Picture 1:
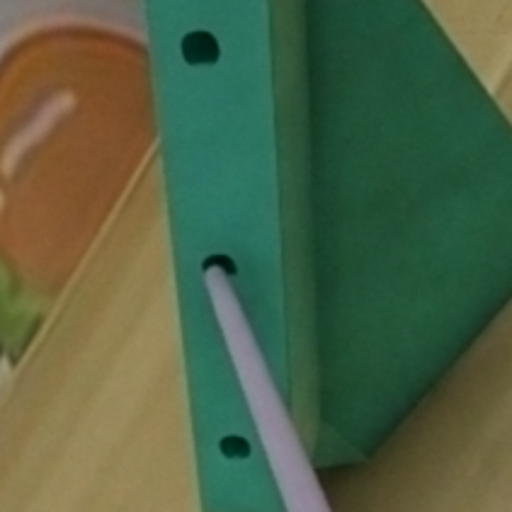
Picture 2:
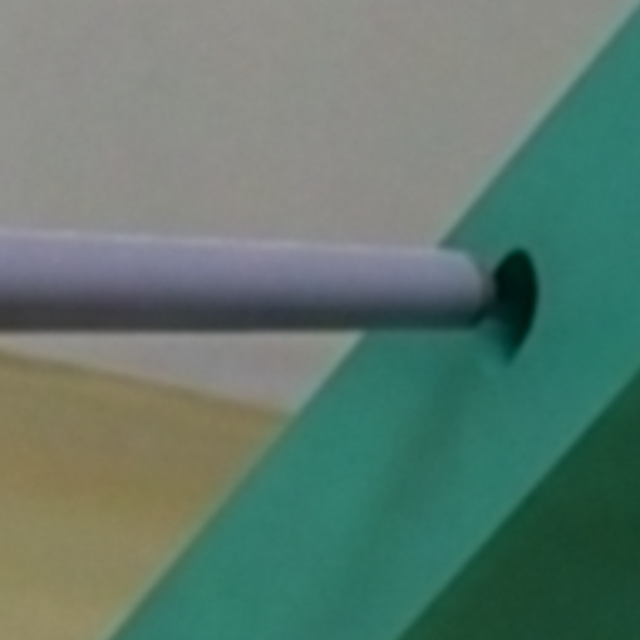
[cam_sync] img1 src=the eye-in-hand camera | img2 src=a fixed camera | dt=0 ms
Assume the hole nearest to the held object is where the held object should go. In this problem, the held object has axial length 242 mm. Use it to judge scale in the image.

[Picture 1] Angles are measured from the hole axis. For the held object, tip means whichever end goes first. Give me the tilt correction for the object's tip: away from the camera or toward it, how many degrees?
Toward the camera, 13.9°

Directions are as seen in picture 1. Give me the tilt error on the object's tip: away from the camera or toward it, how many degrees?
Away from the camera, 13.9°

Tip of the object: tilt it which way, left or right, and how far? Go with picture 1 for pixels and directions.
17.1° to the right
